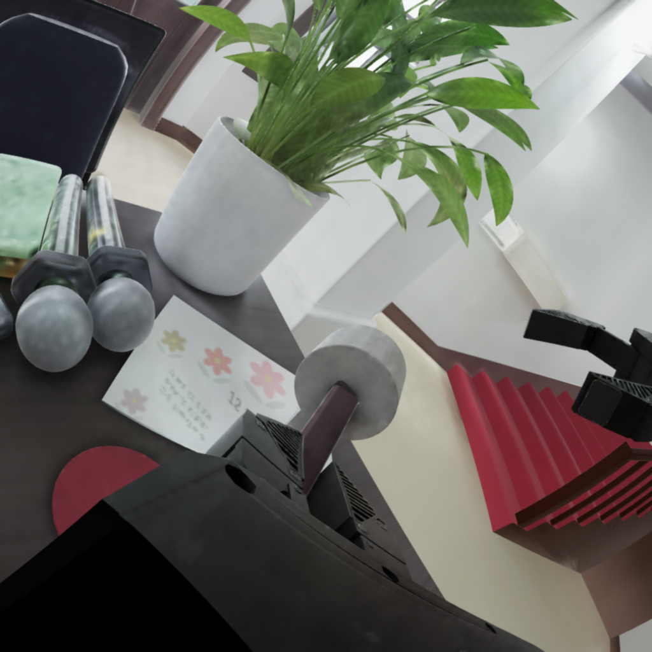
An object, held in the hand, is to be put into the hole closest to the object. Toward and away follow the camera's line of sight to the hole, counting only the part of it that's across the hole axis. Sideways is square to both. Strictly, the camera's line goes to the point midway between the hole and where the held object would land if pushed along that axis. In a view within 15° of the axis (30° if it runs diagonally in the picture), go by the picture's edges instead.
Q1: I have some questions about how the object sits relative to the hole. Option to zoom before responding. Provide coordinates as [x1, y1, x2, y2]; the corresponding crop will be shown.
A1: [270, 360, 390, 480]
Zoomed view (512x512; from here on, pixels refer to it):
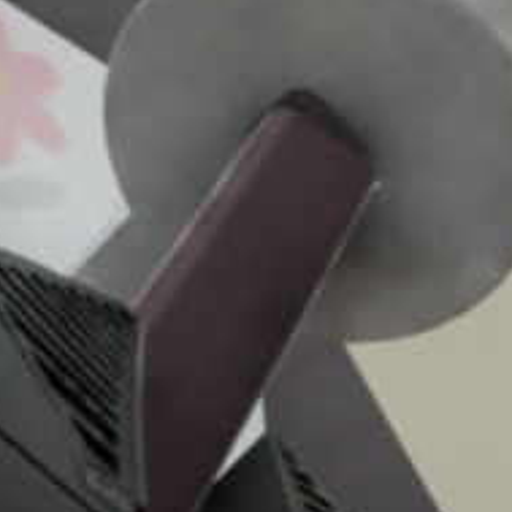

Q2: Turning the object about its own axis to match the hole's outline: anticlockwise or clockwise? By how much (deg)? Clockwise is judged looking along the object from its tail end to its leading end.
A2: Clockwise, 11°

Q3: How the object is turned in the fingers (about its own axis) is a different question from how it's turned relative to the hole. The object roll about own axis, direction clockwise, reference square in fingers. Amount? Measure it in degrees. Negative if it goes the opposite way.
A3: -9

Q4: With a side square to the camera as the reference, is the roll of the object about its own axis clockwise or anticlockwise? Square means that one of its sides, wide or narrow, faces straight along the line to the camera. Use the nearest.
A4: Clockwise

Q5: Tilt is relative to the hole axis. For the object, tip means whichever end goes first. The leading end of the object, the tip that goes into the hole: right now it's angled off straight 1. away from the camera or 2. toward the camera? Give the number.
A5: 2
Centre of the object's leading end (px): (307, 167)
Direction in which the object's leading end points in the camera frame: [0.36, -0.34, 0.87]
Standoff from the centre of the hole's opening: 6 mm
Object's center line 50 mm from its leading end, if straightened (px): (197, 341)
